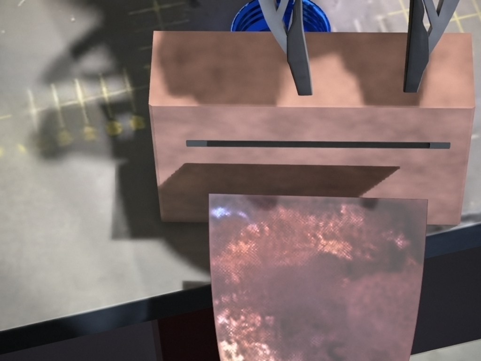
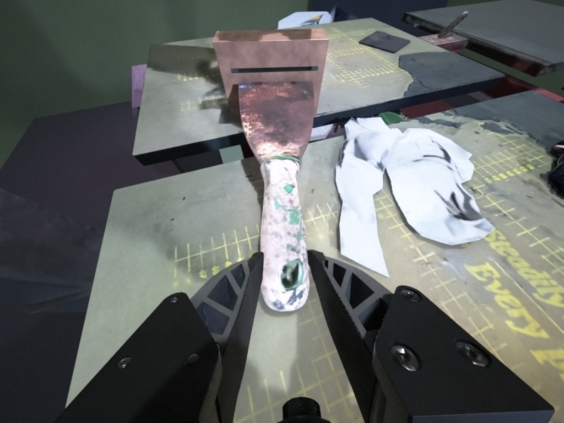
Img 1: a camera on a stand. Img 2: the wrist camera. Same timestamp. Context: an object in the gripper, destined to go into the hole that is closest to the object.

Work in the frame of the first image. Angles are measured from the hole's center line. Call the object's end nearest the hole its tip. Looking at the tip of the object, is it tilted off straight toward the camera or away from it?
Toward

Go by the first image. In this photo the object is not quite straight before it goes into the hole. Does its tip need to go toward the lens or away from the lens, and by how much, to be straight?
Away from the lens, 11°

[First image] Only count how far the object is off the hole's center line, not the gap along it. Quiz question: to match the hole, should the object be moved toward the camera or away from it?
Toward it
